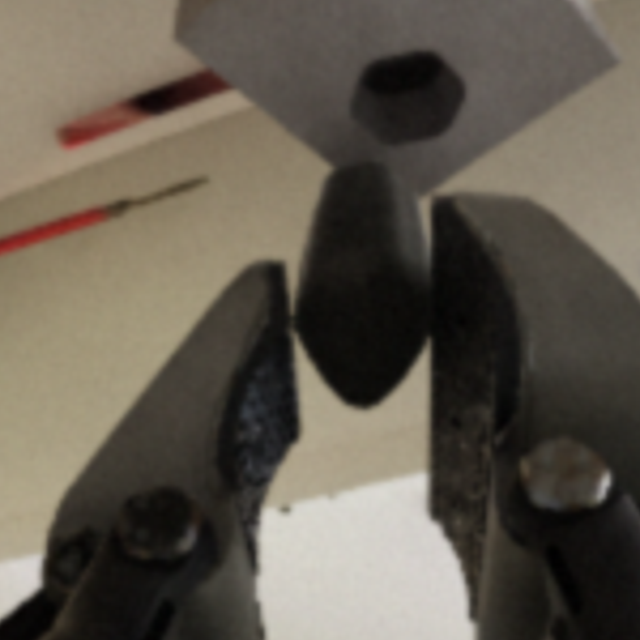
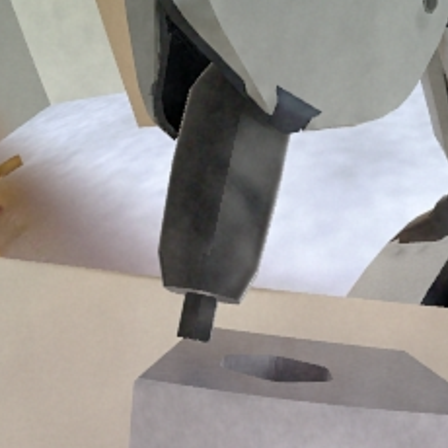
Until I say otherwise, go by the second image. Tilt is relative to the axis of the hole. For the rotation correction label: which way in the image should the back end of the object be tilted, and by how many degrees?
Left, 3.6°
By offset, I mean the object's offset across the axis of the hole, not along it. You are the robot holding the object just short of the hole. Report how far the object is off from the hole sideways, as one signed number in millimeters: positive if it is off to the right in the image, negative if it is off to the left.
-13.6 mm
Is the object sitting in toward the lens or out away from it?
in
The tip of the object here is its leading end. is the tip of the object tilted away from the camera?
no
